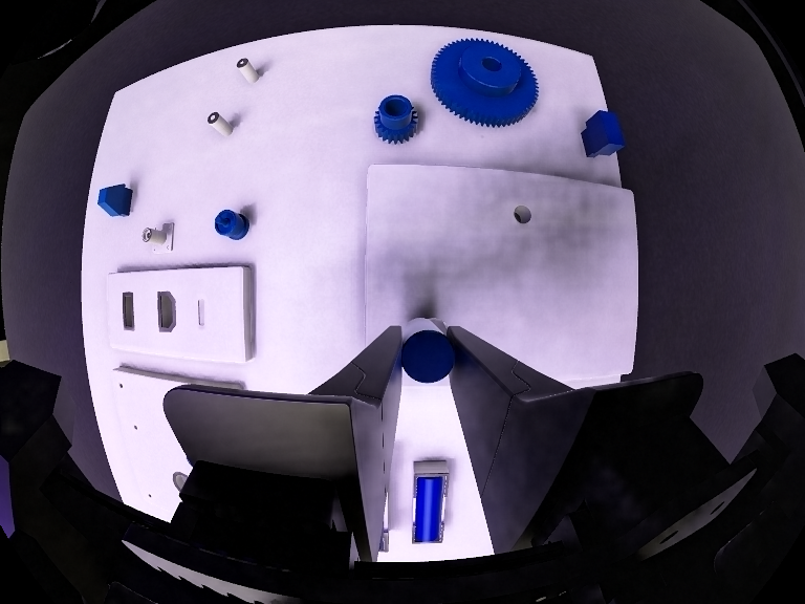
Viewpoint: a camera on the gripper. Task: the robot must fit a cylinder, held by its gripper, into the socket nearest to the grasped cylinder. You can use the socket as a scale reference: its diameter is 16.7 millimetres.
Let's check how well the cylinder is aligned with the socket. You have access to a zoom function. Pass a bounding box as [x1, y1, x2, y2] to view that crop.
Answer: [350, 260, 480, 390]
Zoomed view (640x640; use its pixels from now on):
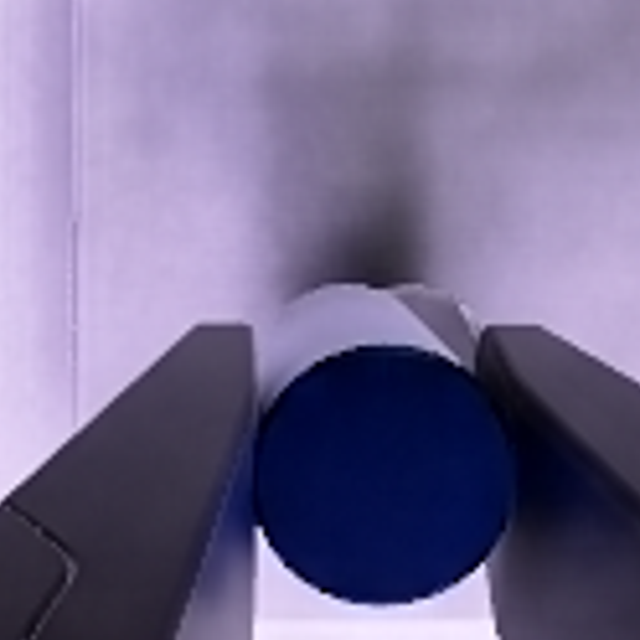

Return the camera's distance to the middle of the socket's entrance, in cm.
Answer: 14.5 cm

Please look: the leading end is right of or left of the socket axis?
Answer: left

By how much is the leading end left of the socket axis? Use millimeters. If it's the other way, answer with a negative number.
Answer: 6

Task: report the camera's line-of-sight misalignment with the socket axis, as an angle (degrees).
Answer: 10.5

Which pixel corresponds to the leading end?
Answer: (345,372)

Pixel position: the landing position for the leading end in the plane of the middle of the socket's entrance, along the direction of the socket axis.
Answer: (343,366)

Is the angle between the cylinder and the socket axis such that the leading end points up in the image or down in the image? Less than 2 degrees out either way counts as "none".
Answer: none

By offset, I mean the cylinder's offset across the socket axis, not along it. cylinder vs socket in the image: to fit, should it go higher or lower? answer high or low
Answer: low

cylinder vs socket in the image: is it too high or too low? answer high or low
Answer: high

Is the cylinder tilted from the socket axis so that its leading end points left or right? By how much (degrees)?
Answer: 0.6 degrees right

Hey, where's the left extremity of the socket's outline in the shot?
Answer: (314,376)

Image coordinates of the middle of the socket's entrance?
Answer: (405,376)
